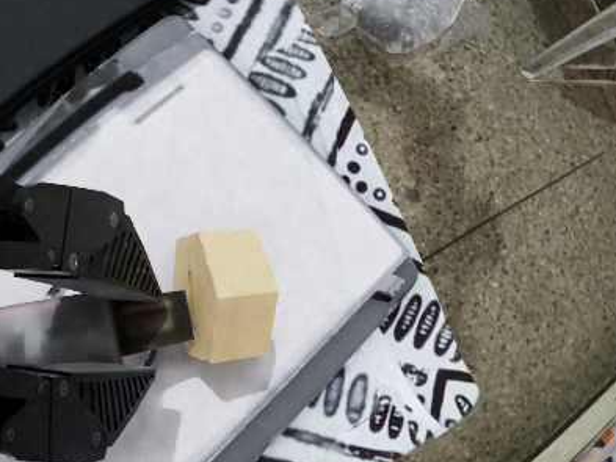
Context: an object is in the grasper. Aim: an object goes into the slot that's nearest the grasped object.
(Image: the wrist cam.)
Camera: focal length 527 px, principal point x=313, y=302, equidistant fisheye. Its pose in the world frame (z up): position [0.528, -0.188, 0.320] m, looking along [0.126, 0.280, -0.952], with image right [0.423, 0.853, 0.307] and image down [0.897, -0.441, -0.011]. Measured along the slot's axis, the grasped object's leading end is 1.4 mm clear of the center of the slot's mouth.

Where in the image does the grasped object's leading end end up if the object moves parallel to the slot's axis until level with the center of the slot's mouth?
x=192, y=314

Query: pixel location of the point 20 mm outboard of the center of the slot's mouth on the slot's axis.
x=148, y=302

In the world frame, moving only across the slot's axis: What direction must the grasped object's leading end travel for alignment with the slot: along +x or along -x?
-x

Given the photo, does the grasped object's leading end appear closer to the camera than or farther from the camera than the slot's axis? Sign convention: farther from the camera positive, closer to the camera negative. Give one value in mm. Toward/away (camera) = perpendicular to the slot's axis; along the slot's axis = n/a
+1.6

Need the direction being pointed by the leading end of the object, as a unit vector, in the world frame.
[0.26, 0.90, -0.35]

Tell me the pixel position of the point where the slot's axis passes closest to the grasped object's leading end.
x=188, y=297

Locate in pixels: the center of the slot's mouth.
x=191, y=297

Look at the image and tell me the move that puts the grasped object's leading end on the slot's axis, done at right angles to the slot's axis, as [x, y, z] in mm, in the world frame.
[-6.8, 2.8, 1.5]

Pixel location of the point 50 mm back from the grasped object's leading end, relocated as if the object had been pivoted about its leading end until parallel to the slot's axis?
x=77, y=328

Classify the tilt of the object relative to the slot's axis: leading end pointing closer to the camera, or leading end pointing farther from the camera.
Farther

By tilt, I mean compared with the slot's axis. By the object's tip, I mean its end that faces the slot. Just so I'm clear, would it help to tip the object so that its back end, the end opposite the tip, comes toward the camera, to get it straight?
No

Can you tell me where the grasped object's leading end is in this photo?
x=189, y=314

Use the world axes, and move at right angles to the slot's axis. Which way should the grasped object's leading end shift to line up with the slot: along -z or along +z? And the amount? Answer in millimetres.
Hard to tell from this view: somewhere between 0.0 mm and 10.0 mm +z. I'd look again from closer, or from another side.

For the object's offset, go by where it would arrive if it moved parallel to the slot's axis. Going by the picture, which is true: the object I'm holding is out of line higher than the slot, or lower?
lower

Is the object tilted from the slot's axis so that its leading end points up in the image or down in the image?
Up

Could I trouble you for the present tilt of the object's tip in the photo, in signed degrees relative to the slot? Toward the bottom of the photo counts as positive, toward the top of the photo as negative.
-3°
